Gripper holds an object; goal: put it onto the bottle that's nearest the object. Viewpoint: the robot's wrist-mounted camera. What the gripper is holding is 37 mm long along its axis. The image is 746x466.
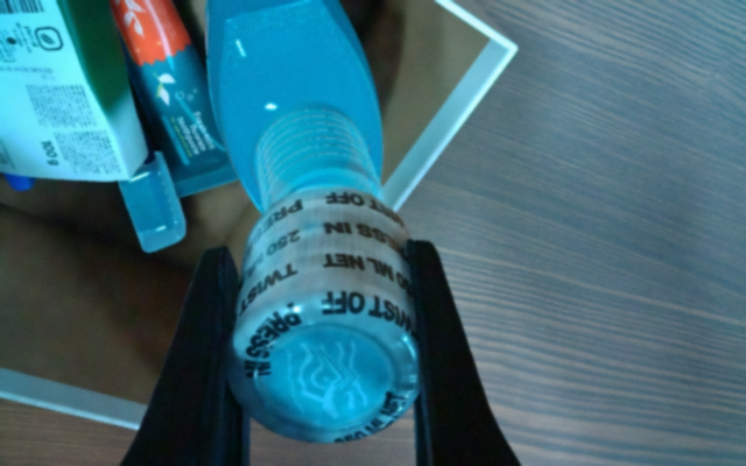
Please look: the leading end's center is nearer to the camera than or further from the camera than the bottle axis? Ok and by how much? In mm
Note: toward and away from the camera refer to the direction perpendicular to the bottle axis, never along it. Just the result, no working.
4.5 mm further
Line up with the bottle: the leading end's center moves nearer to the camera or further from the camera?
nearer
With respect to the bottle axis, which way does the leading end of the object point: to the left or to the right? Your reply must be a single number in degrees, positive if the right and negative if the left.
9
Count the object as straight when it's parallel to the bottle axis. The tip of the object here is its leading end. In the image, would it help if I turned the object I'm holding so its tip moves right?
No
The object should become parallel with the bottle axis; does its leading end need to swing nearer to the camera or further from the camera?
nearer
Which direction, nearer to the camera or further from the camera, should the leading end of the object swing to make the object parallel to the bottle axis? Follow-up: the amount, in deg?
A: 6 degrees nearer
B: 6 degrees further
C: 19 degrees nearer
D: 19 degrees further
A
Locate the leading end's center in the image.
[330, 250]
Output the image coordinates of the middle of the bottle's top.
[328, 219]
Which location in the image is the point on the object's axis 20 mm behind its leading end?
[327, 313]
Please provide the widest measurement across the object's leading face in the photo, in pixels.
158
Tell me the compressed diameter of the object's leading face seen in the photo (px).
131
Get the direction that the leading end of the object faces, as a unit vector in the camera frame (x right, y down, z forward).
[-0.03, -0.53, 0.85]
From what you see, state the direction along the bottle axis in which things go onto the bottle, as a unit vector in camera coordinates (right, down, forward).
[-0.20, -0.58, 0.79]
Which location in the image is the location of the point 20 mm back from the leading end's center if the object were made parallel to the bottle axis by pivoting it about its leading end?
[348, 318]
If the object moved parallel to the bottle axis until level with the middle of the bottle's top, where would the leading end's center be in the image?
[326, 238]
